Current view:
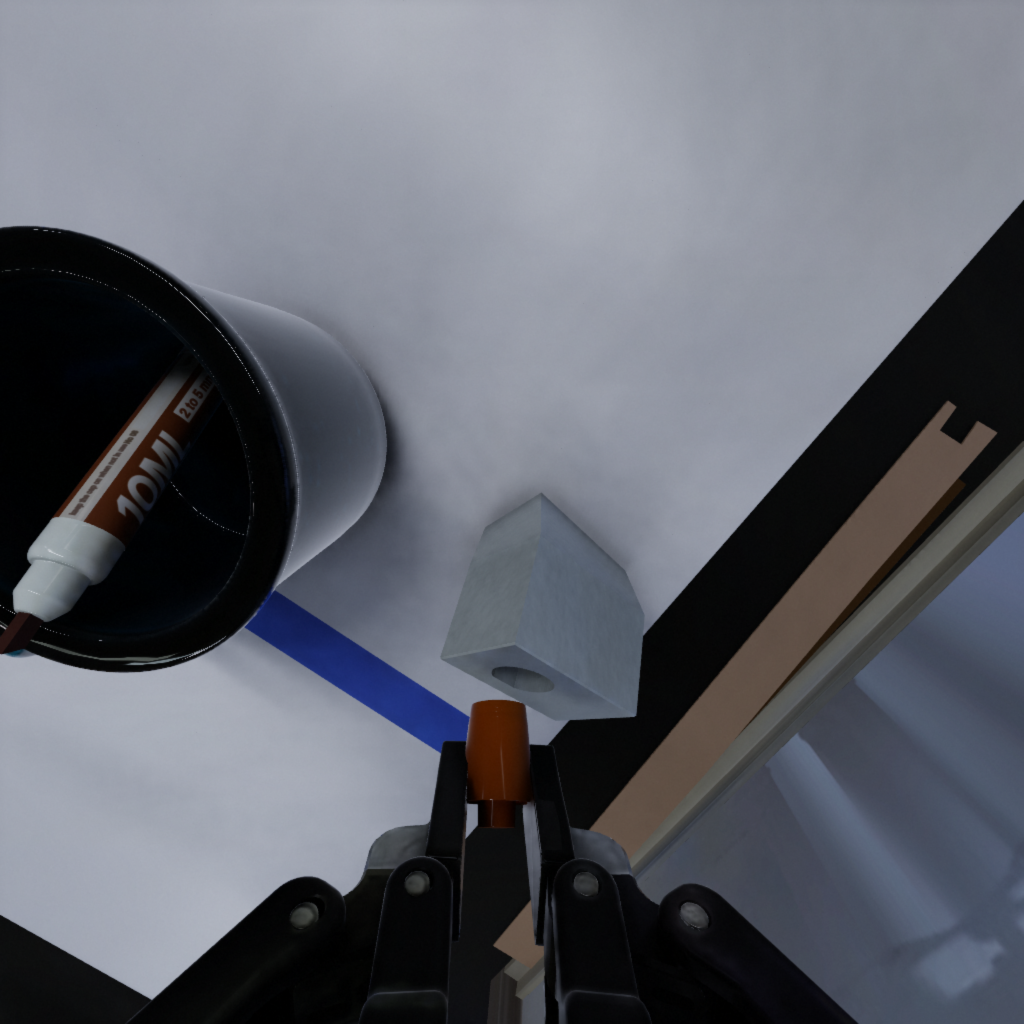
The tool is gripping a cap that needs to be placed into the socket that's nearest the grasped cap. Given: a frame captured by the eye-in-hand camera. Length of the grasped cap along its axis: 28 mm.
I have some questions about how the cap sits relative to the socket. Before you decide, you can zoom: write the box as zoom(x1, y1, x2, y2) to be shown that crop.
zoom(360, 540, 670, 850)
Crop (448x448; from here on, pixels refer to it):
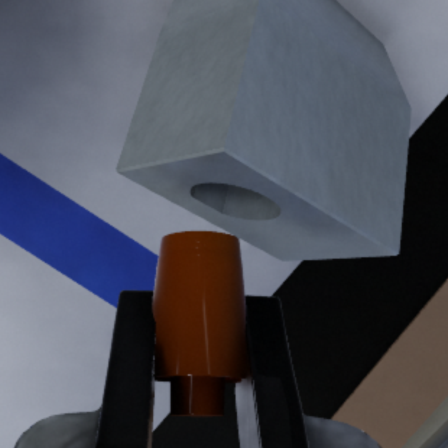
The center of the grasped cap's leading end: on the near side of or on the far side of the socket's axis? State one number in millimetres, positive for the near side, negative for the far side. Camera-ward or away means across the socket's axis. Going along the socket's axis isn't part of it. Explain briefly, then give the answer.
Leading end at (200, 239), socket at (235, 202)
Gap along the axis ≈ 10.0 mm
Pushed straight in, it lands at (212, 188)
Its miss has a component of 7.4 px to the near side
Scale that way ≈ 1.69 px/mm
Offset = 7.4 / 1.69 = 4.4 mm
Answer: 4.4
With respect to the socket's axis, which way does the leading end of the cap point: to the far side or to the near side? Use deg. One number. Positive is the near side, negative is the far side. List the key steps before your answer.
If it were straight, the cap would be seen about 75° from end-on
It's seen about 78° from end-on
Its rear end leans 78 - 75 = 3° to the far side, so its leading end points to the near side
Answer: 3
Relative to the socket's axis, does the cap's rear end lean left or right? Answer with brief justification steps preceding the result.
Leading end at (200, 239)
20 mm back along its center line: (198, 359)
If it were straight, that would be at (172, 355)
The difference has a component of 25.7 px right
At about 5.79 px/mm, that's 25.7 / 5.79 = 4.4 mm
Its rear end leans asin(4.4 / 20) = 13° that way, so its leading end points left
Answer: right
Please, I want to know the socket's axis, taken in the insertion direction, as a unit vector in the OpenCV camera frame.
[0.22, -0.78, 0.58]
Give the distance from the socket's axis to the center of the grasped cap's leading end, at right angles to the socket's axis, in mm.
6.6
